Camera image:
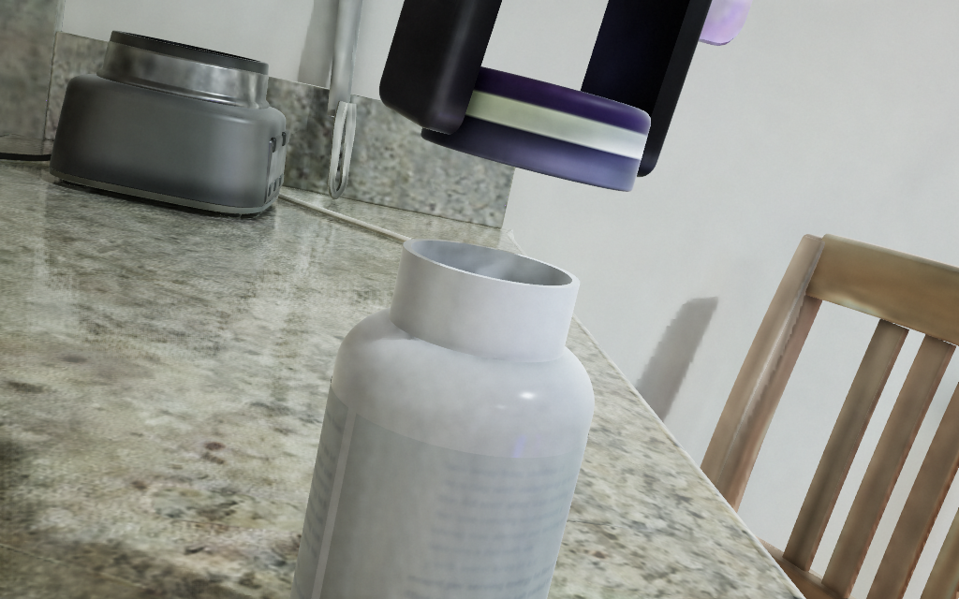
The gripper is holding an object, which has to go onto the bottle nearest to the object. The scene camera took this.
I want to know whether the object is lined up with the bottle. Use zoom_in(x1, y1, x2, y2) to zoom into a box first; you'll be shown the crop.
zoom_in(300, 40, 660, 400)
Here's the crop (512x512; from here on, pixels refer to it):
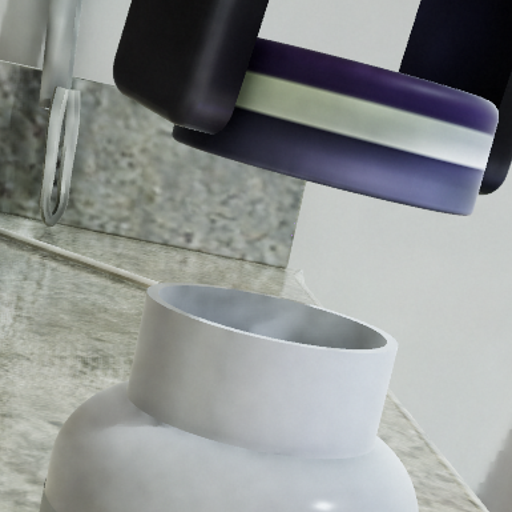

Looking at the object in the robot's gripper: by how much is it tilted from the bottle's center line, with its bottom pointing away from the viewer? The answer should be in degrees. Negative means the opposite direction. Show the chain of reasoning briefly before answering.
If it were straight, the object would be seen about 86° from end-on
It's seen about 87° from end-on
Its tail end leans 87 - 86 = 1° away from the viewer, so its bottom points toward the viewer
So: -1

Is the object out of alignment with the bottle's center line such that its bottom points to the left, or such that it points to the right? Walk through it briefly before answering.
Bottom at [321, 176]
10 mm back along its center line: [341, 100]
If it were straight, that would be at [338, 99]
The difference has a component of 2.7 px to the right
At about 7.82 px/mm, that's 2.7 / 7.82 = 0.3 mm
Its tail end leans asin(0.3 / 10) = 2° that way, so its bottom points to the left
So: left
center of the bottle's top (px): [273, 315]
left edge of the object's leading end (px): [171, 138]
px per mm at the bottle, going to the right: 7.5
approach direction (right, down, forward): [-0.21, 0.95, 0.21]
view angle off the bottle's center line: 80 degrees
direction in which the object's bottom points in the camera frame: [-0.25, 0.95, 0.19]
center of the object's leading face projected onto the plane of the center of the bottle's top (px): [289, 319]
